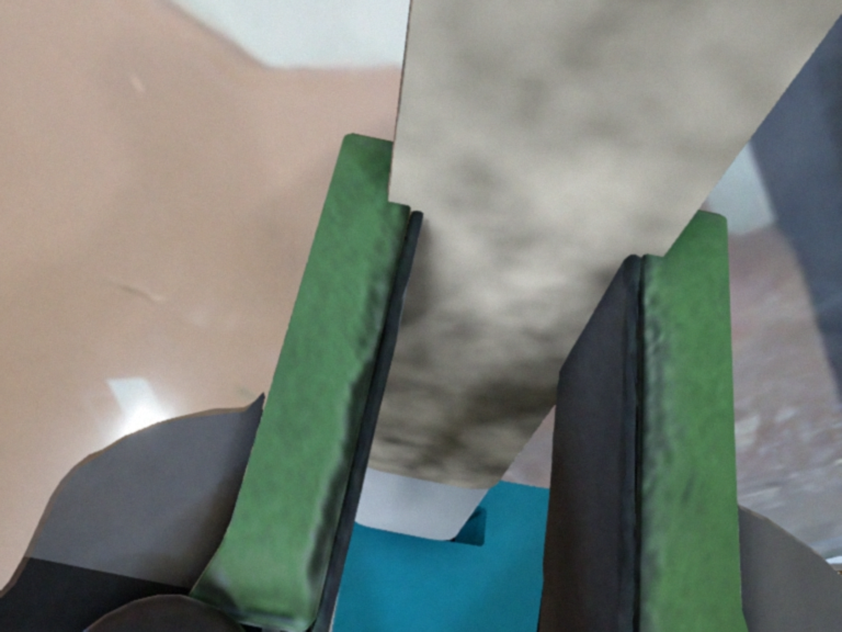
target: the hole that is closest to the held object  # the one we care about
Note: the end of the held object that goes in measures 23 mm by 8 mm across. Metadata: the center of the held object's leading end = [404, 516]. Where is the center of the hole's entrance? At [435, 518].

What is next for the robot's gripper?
Swing the held object's tail end 3 degrees right and 6 degrees down in the image, pivoting on its leading end. Roll it 2 degrees counterclockwise, as seen from its tail end. Shift the held object 7.9 mm right. Then guide it straight in.
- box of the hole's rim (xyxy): [381, 490, 487, 547]
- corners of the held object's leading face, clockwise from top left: [364, 490], [450, 507], [445, 542], [356, 525]
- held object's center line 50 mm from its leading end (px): [435, 436]
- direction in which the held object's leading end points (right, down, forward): [-0.12, 0.51, 0.85]
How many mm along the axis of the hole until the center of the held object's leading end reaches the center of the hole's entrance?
Unclear when looking along the axis: probably 0 to 14 mm. A side view would help.
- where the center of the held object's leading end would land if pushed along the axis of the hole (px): [401, 518]
